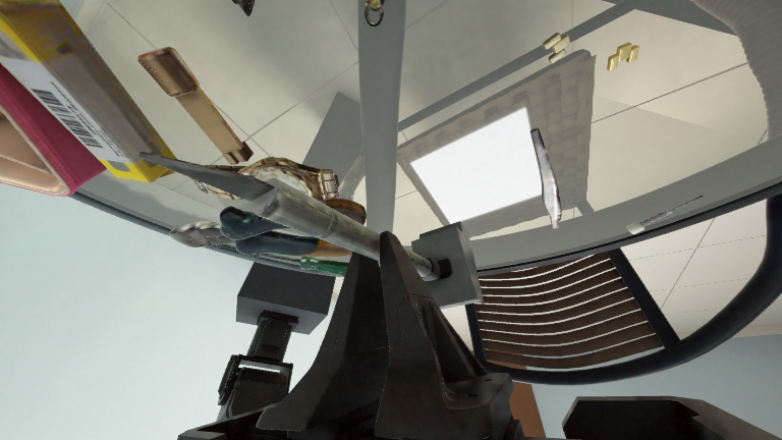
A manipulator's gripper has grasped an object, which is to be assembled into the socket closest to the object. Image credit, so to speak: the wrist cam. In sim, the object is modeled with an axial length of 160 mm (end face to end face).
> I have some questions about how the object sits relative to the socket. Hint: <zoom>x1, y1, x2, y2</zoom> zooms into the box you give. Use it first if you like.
<zoom>370, 220, 480, 330</zoom>
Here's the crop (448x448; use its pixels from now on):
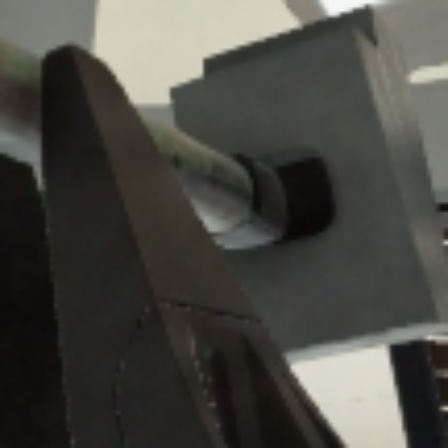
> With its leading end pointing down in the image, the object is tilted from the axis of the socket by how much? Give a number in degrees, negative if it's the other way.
1
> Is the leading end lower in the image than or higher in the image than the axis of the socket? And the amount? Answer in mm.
Lower, 4.9 mm
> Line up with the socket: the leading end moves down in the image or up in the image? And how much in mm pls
Up, 4.9 mm
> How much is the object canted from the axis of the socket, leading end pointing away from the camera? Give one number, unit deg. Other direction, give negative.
-1
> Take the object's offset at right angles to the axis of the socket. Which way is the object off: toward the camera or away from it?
Away from the camera, 4.1 mm.
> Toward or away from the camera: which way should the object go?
Toward the camera
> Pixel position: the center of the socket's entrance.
x=284, y=195
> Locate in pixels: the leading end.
x=250, y=209
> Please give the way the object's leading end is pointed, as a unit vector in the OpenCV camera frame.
[0.52, 0.34, 0.78]
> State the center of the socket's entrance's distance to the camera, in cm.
18.4 cm
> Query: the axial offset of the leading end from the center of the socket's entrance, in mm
2.4 mm
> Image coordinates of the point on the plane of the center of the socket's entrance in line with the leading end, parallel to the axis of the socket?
x=255, y=211
